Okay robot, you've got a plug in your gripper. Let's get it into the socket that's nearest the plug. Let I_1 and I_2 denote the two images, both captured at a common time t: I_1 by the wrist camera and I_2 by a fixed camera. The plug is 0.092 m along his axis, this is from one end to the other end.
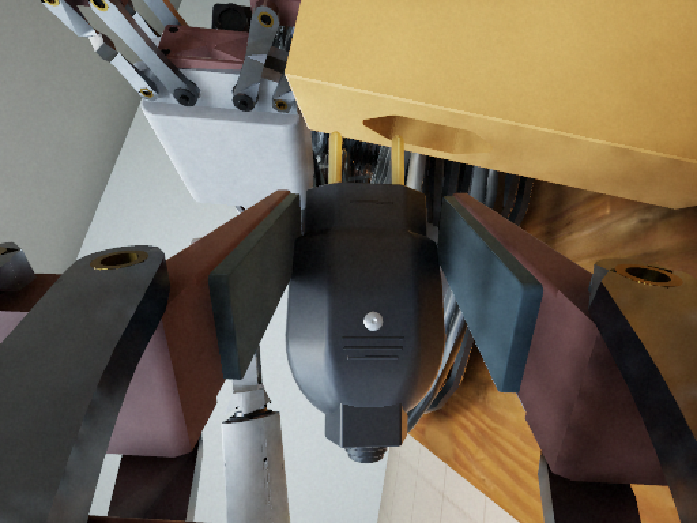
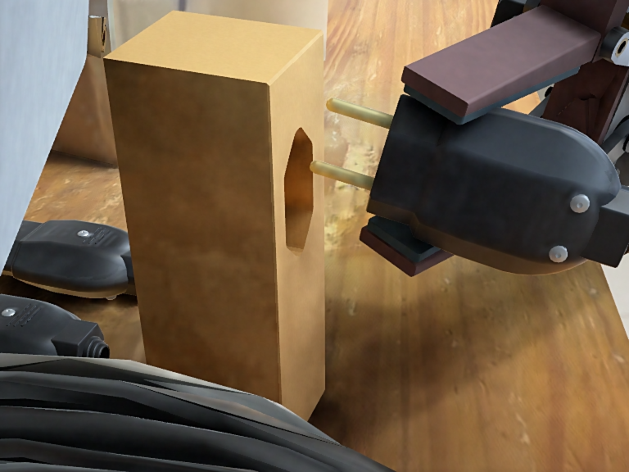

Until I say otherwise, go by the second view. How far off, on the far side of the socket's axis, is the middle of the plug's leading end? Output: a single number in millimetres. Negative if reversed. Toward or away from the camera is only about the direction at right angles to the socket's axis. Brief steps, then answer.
The second view: leading end at [318, 134], socket at [299, 194]
The first view: leading end at [366, 134], socket at [427, 136]
Let g be the gap along the axis, d the offset away from the second view's camera, and s the offset downward in the second view
s ≈ -17.4 mm
In the second view it looks 2.0 mm out along the axis: 0.94 g + 0.33 d + 0.01 s = 2.0
In the first view it looks 2.5 mm out along the axis: 0.94 g - 0.29 d + 0.21 s = 2.5
Solving: g = 4.6 mm, d = -6.4 mm
Answer: -6.4
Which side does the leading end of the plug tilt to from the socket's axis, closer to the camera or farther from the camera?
Closer
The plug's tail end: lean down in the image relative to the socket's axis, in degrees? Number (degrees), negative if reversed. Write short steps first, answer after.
Leading end at [318, 134]
50 mm back along its center line: [494, 188]
If it were straight, that would be at [499, 165]
The difference has a component of 23.2 px down in the image
At about 3.81 px/mm, that's 23.2 / 3.81 = 6.1 mm
Its tail end leans asin(6.1 / 50) = 7° that way, so its leading end points up in the image
Answer: 7
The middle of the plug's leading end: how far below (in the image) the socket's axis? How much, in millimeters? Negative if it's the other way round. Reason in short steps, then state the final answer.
Leading end at [318, 134], socket at [299, 194]
Gap along the axis ≈ 4.6 mm
Pushed straight in, it lands at [302, 131]
Its miss has a component of 62.4 px up in the image
Scale that way ≈ 3.59 px/mm
Offset = 62.4 / 3.59 = 17.4 mm
Answer: -17.4
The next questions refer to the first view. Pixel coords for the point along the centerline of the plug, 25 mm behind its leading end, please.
[366, 214]
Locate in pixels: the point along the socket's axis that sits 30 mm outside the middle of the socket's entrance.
[405, 230]
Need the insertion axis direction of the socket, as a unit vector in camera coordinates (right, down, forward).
[0.23, -0.97, -0.01]
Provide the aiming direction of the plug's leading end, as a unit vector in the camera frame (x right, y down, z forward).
[0.01, -0.99, 0.13]
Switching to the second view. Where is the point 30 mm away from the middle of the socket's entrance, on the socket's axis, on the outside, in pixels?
[401, 214]
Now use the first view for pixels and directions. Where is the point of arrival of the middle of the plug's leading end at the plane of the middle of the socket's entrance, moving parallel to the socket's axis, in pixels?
[370, 119]
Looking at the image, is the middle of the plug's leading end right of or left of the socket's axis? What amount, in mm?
18.2 mm left
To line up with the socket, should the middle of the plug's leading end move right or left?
Right
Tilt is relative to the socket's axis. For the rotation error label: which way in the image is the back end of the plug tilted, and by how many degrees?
Right, 13°
